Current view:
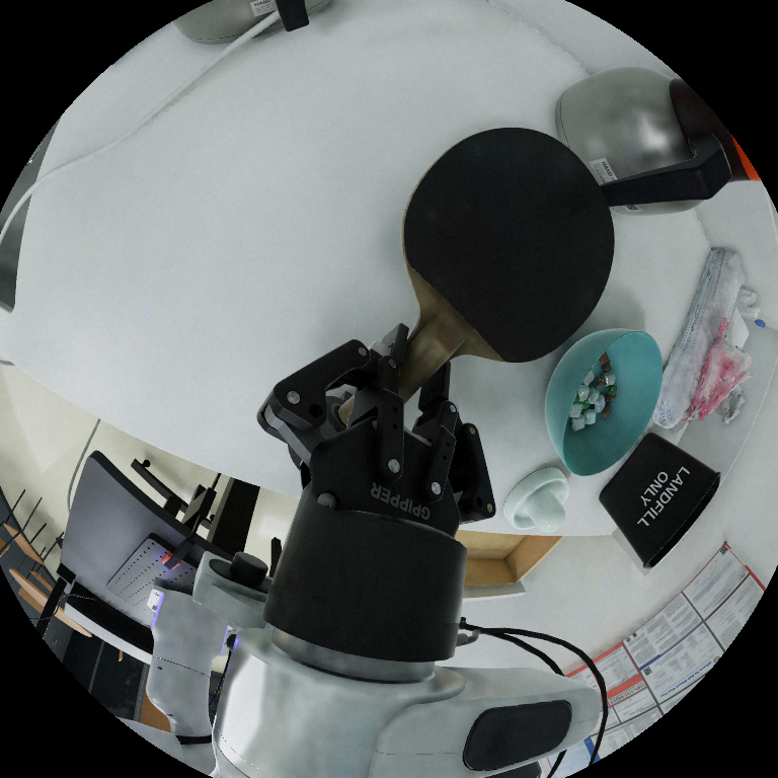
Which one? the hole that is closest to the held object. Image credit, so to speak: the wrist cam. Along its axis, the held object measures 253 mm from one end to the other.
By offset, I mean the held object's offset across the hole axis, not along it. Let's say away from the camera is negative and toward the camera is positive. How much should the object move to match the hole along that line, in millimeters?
-8 mm

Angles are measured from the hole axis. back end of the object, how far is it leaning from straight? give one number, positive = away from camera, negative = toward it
-4°

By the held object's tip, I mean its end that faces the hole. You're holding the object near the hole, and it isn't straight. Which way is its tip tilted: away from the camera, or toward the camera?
away

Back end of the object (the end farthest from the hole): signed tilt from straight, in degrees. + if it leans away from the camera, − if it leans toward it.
-4°
